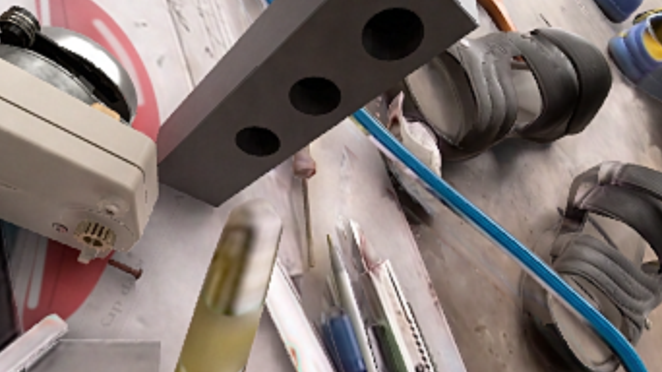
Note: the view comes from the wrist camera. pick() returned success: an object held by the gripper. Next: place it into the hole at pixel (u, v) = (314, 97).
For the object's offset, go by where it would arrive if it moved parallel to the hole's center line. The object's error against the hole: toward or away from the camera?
Toward
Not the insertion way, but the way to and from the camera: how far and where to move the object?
6.4 mm farther from the camera
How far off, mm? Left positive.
12.0 mm
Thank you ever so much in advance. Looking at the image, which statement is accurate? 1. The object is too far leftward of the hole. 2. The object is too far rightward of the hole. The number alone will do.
1
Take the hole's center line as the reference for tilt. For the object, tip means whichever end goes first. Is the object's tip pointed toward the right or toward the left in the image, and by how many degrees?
Toward the right, 9°
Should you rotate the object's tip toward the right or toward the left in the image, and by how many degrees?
Toward the left, 9°
